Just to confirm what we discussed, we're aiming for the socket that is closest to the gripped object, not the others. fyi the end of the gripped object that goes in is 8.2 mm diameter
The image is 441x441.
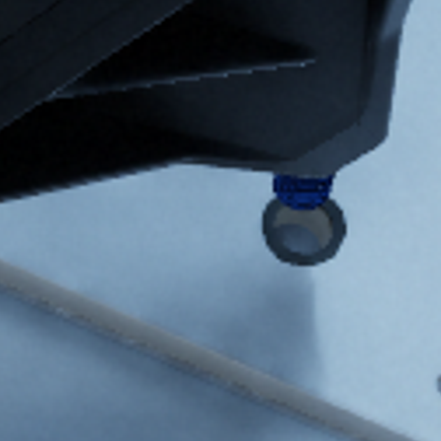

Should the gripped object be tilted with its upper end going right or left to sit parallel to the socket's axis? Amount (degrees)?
Unclear from this view: probably between 1° right and 38° right. I'd look again from closer, or from another side.
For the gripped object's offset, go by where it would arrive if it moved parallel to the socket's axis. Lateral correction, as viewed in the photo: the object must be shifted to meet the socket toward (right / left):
Right
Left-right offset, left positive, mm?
2.6 mm
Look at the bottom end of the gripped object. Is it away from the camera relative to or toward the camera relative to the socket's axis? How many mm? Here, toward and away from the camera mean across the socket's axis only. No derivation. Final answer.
2.6 mm toward
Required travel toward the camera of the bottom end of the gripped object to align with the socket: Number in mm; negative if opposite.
-2.6
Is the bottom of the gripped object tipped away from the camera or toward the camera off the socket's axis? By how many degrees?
Unclear from this view: somewhere between 26° toward and 11° away. A closer look or another angle would help.
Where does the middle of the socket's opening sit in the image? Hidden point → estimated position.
(303, 226)
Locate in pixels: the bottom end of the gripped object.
(301, 186)
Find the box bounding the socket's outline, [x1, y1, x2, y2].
[274, 198, 332, 254]
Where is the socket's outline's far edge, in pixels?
(314, 201)
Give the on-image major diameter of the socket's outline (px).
60
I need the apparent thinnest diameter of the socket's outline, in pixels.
54
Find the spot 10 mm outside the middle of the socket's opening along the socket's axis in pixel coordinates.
(315, 201)
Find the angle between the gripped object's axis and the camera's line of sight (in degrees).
29
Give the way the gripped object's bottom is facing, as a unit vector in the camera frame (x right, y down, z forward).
[-0.25, 0.36, 0.90]
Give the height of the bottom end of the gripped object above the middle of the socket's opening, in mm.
18.5
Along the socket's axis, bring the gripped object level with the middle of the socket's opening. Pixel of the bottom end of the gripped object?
(280, 233)
